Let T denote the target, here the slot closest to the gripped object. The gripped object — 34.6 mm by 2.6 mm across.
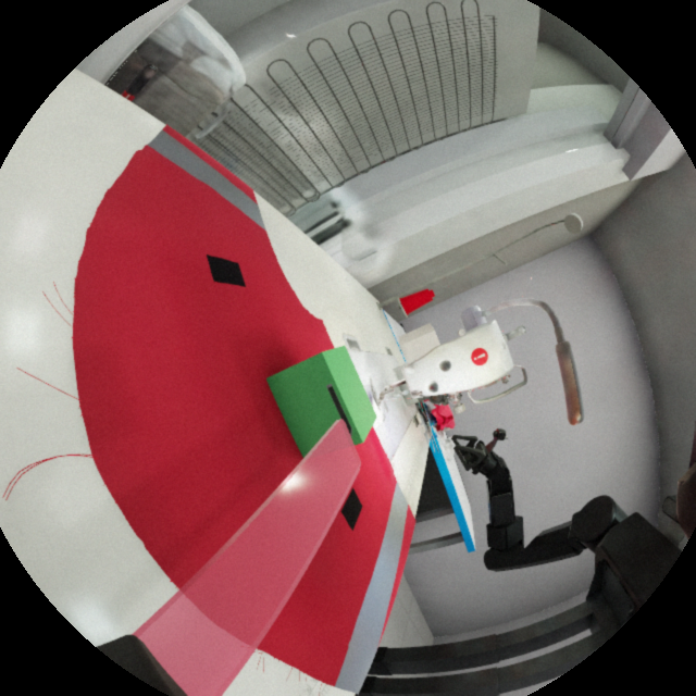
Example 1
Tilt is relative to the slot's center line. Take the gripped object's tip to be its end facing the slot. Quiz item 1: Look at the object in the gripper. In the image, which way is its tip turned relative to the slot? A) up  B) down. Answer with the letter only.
A
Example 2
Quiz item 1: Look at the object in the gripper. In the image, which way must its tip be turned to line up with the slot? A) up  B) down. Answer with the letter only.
B
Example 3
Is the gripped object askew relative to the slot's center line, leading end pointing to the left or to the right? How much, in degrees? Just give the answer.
Right, 2.1°
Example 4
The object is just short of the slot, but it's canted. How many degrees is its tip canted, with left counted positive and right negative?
-2.1°
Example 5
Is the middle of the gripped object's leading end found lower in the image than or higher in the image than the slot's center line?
Lower
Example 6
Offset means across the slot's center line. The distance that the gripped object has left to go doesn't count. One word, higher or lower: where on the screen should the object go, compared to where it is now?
higher
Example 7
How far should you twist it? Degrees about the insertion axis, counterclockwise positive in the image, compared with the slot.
+4.9
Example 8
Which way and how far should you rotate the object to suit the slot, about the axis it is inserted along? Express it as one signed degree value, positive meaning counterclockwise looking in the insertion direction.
+4.9°
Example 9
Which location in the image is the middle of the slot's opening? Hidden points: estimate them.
(340, 410)
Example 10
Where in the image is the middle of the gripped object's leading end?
(351, 443)
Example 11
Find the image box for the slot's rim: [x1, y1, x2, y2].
[328, 386, 350, 433]
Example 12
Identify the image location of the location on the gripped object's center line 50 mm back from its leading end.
(316, 497)
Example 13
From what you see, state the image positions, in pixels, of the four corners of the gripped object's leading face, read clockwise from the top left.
(339, 419), (343, 418), (362, 464), (358, 465)
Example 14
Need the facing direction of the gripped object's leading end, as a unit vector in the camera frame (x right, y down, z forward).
[0.30, -0.17, 0.94]
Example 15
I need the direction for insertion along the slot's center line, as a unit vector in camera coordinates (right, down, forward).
[0.27, -0.09, 0.96]
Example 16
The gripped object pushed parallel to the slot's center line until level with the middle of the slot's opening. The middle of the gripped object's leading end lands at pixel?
(362, 425)
